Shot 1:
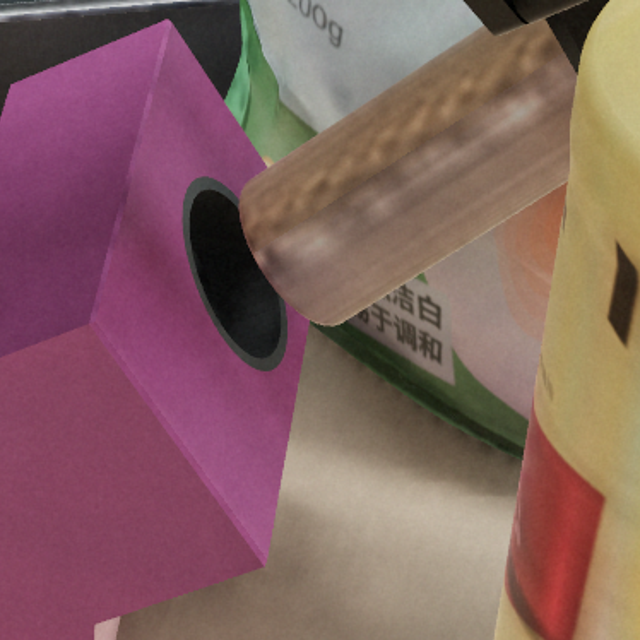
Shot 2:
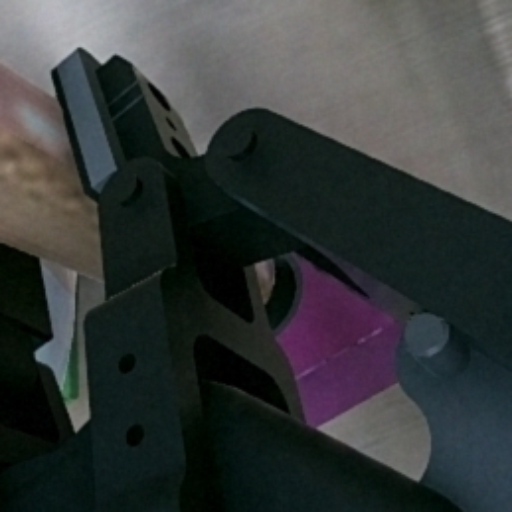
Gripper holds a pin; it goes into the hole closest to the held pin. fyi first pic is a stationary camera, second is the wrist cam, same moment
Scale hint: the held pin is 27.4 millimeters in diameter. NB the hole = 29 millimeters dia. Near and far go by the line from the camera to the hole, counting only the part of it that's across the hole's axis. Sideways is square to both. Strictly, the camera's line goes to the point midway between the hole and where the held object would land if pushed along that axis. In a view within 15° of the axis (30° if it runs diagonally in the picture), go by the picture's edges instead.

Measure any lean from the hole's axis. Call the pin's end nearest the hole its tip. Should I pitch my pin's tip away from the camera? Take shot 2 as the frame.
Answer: No.
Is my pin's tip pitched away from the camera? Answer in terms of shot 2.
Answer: Yes.
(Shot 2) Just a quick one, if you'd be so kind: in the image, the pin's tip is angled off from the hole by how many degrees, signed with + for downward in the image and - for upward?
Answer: -7°
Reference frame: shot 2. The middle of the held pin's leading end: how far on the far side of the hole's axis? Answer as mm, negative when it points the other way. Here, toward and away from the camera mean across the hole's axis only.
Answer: 1
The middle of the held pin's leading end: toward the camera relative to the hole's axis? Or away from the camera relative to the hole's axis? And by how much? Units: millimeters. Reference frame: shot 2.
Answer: 1 mm away
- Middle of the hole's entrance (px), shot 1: (236, 273)
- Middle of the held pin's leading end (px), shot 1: (290, 255)
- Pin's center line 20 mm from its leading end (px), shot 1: (386, 192)
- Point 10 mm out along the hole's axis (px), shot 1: (289, 253)
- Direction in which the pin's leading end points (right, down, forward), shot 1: [-0.76, 0.48, 0.43]
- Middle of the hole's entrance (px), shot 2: (248, 295)
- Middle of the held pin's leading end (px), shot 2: (230, 279)
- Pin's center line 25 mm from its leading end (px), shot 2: (183, 254)
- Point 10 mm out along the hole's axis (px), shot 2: (231, 280)
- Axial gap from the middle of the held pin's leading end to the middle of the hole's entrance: 10 mm
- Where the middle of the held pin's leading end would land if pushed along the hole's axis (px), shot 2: (247, 294)
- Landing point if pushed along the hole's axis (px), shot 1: (237, 275)
